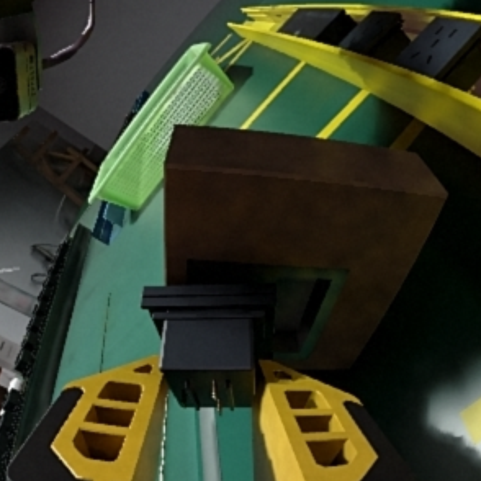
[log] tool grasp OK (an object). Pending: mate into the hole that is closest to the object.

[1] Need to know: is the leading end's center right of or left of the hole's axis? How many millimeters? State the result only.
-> 16 mm left

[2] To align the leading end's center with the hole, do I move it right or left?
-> Right

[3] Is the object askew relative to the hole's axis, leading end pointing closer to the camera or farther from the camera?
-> Closer

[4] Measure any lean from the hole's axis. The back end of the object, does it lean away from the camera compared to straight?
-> Yes

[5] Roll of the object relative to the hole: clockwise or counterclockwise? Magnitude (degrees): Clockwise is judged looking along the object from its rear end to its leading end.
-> 9.8° counterclockwise

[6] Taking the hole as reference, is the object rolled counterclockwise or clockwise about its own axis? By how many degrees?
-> 9.8° counterclockwise

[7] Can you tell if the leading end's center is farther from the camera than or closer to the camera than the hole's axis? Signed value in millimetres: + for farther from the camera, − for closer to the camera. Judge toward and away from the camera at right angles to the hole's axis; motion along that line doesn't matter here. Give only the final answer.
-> -5

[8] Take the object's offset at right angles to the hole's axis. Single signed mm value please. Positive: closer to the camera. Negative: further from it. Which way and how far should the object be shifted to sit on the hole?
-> -5

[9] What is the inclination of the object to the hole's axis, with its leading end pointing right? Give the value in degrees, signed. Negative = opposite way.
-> 1.3

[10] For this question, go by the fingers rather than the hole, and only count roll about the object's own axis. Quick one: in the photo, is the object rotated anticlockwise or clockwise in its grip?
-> It's rotated anticlockwise in its grip.

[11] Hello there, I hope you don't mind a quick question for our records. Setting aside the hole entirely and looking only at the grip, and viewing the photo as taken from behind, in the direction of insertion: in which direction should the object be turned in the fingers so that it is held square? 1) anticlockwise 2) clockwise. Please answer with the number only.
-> 2

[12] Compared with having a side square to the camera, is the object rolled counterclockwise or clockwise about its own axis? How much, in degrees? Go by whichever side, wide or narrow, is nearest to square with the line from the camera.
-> 6.6° counterclockwise
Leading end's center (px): (214, 319)
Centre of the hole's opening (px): (257, 318)
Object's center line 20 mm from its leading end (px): (212, 370)
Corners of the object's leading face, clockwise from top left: (142, 285), (276, 281), (272, 345), (169, 347)
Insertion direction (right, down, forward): [0.01, -0.64, 0.76]
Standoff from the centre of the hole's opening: 4 mm
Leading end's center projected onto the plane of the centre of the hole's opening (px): (215, 311)
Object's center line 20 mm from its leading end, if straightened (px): (213, 367)
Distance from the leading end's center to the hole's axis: 17 mm
